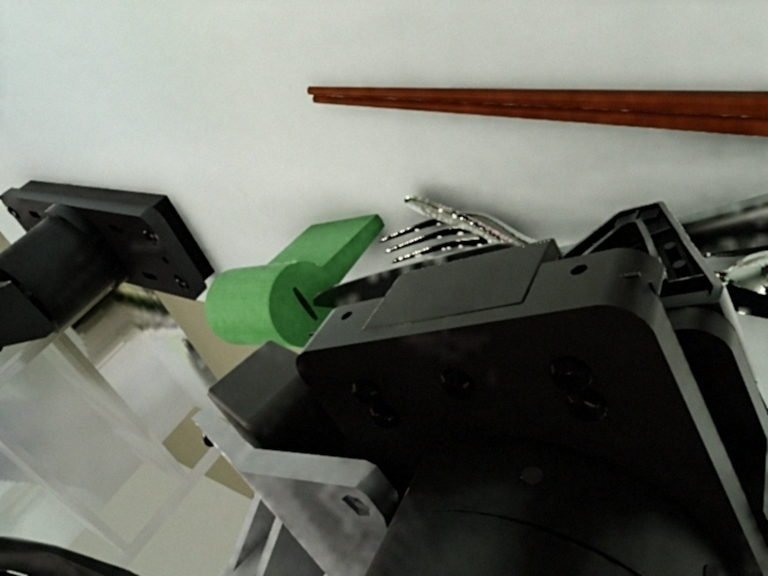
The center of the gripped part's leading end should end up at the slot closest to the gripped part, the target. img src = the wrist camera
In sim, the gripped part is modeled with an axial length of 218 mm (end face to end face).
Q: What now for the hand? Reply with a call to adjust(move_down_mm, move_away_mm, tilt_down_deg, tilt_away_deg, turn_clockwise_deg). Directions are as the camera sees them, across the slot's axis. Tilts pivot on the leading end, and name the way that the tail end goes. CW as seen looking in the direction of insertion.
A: adjust(0.3, -1.9, 7, -6, 0)

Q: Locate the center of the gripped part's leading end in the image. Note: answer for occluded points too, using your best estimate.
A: (313, 303)

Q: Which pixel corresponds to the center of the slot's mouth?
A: (305, 304)

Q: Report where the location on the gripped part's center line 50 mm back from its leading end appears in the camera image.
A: (405, 285)

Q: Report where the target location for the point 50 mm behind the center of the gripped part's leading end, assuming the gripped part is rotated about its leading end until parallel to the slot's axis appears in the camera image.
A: (397, 301)

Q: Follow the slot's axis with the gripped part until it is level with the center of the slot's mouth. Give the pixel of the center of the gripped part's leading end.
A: (309, 303)
